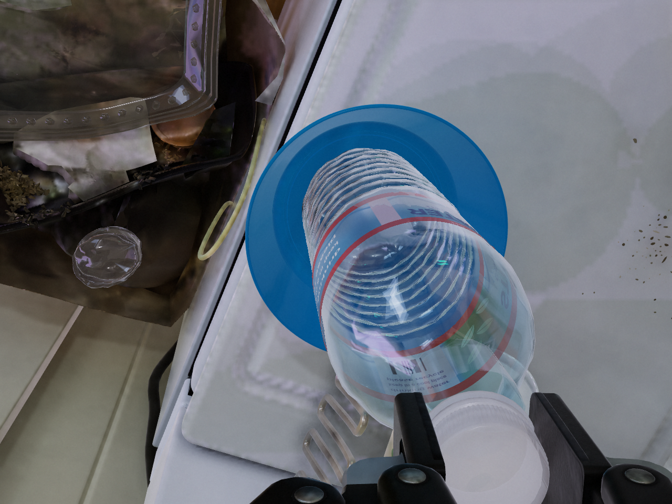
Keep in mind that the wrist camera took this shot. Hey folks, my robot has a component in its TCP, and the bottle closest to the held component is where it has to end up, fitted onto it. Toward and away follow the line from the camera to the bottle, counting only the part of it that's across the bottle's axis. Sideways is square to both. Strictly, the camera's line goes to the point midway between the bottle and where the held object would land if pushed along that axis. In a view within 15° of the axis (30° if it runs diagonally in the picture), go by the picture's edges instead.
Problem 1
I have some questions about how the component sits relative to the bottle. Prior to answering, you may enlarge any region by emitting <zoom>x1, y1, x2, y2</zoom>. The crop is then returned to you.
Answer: <zoom>360, 264, 600, 504</zoom>
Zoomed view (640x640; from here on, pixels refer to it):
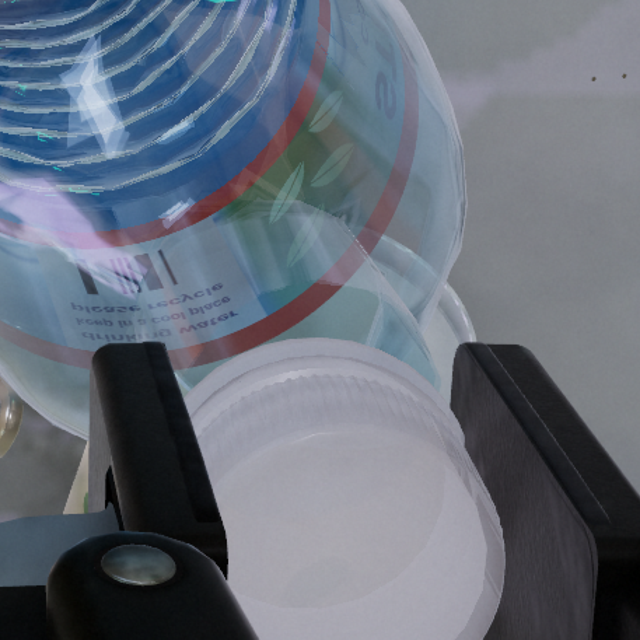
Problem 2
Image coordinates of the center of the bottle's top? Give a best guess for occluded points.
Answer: [306, 404]
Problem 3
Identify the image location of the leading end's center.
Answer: [309, 486]
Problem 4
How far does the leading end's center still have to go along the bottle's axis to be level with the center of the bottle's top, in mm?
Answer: 3 mm
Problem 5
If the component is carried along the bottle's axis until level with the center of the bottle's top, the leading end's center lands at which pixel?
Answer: [298, 465]
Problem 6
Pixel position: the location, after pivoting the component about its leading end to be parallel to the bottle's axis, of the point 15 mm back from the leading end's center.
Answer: [365, 593]
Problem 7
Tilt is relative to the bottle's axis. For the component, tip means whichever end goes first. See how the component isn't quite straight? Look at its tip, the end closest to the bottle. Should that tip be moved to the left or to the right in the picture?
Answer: Left
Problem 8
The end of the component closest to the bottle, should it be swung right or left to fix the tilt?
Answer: It should be swung left.
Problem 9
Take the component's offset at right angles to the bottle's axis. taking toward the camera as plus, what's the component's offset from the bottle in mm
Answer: -5 mm
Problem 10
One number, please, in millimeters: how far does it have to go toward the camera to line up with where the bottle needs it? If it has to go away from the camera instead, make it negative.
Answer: +5 mm
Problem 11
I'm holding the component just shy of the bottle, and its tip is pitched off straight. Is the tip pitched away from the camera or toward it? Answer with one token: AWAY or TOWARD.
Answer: AWAY
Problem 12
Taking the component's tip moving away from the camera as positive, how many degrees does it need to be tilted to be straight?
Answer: -9°
